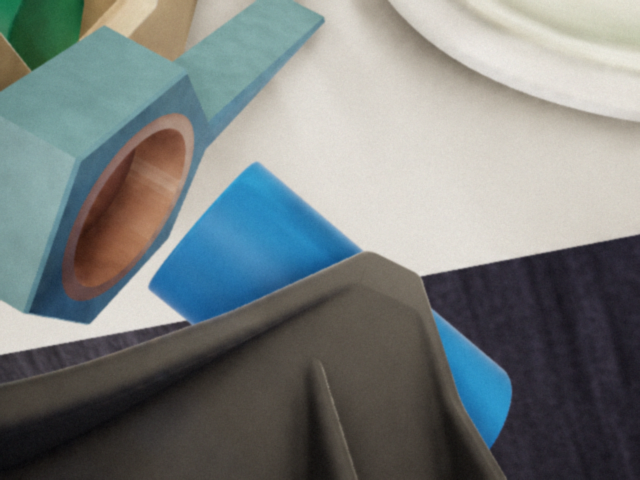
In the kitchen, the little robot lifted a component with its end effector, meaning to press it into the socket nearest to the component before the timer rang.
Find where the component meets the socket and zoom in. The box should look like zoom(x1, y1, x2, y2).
zoom(0, 0, 360, 360)
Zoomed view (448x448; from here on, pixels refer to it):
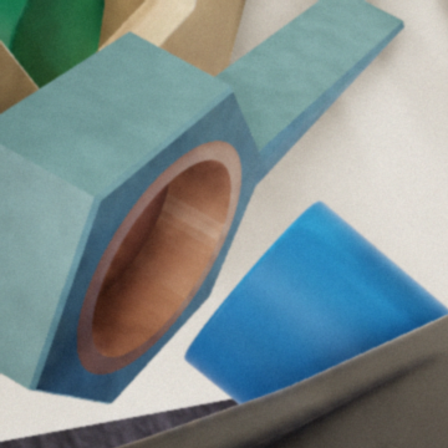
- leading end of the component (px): (252, 278)
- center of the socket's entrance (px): (167, 259)
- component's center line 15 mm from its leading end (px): (333, 345)
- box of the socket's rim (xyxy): [92, 159, 230, 356]
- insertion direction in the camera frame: [-0.87, -0.49, 0.09]
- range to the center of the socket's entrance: 11.3 cm
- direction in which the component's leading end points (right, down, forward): [-0.76, -0.64, -0.09]
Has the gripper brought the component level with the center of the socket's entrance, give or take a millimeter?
no
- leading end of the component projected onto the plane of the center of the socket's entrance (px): (186, 240)
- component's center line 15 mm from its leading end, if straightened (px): (343, 329)
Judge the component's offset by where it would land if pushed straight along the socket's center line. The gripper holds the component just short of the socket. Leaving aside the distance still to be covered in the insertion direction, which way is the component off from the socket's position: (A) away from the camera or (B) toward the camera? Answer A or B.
A
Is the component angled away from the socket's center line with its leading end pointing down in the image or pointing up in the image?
up
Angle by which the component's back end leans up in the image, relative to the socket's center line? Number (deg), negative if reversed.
-10
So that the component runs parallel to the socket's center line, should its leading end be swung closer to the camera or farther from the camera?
farther
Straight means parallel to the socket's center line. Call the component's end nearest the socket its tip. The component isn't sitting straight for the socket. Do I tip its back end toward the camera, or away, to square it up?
Toward
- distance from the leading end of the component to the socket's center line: 0.43 cm
